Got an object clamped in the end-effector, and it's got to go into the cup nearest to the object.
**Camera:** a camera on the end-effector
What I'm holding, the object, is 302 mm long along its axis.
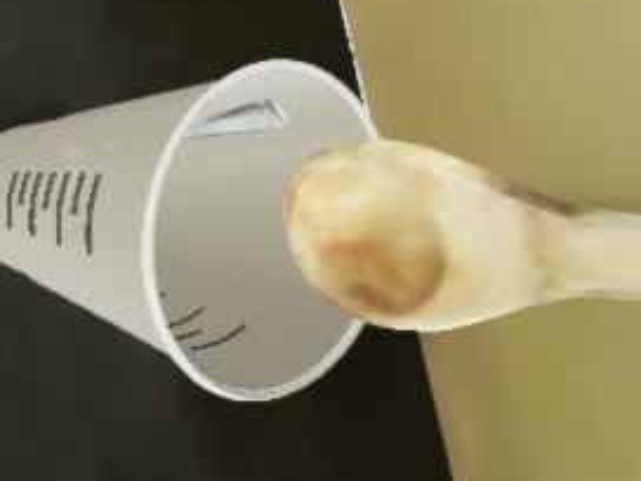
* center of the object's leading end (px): (293, 227)
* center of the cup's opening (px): (287, 222)
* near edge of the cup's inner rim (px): (156, 205)
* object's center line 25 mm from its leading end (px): (345, 233)
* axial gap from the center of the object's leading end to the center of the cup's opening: 11.2 mm
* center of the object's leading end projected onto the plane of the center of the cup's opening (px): (267, 223)
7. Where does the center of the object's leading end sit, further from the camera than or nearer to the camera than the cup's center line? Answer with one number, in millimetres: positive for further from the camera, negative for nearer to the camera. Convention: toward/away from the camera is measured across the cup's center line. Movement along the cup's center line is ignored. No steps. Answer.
-7.6
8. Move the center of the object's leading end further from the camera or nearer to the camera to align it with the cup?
further
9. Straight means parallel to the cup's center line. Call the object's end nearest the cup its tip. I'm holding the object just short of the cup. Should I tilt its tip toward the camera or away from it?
Toward the camera.
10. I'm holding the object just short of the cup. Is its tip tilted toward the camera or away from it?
Away from the camera.
